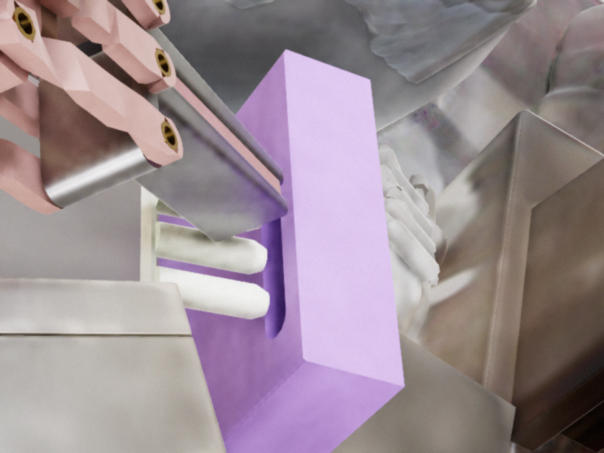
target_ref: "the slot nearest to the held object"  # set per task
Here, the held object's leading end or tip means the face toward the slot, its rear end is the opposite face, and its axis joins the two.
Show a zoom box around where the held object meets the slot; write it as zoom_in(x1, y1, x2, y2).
zoom_in(70, 40, 420, 390)
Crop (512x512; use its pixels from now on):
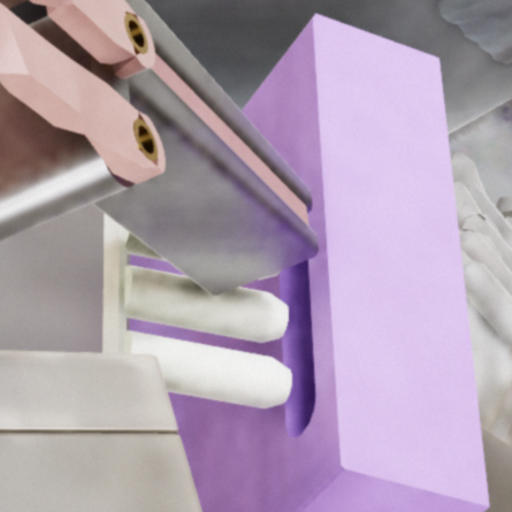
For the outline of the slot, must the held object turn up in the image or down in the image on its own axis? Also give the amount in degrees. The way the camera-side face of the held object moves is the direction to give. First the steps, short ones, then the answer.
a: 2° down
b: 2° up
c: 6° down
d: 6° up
Across its leading end, its midline runs from x=275, y=182 to x=286, y=404
Matched to the slot, that would run from x=274, y=185 to x=287, y=402
So it's rolled about 2° down in the image
Answer: b
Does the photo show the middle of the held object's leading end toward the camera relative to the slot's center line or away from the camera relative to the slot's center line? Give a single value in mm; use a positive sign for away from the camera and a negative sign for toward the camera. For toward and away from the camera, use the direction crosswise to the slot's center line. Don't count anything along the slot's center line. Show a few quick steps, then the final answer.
Leading end at x=280, y=289, slot at x=295, y=313
Gap along the axis ≈ 3.5 mm
Pushed straight in, it lands at x=298, y=294
Its miss has a component of 2.2 px away from the camera
Scale that way ≈ 2.37 px/mm
Offset = 2.2 / 2.37 = 0.9 mm
Answer: 0.9
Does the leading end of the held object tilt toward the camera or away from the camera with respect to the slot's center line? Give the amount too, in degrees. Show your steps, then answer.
If it were straight, the held object would be seen about 67° from end-on
It's seen about 71° from end-on
Its rear end leans 71 - 67 = 4° away from the camera, so its leading end points toward the camera
Answer: toward, 4°
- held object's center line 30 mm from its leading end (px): x=112, y=256
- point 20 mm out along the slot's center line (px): x=190, y=282
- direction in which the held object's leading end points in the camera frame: [0.92, 0.19, 0.35]
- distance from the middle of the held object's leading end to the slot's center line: 3.3 mm
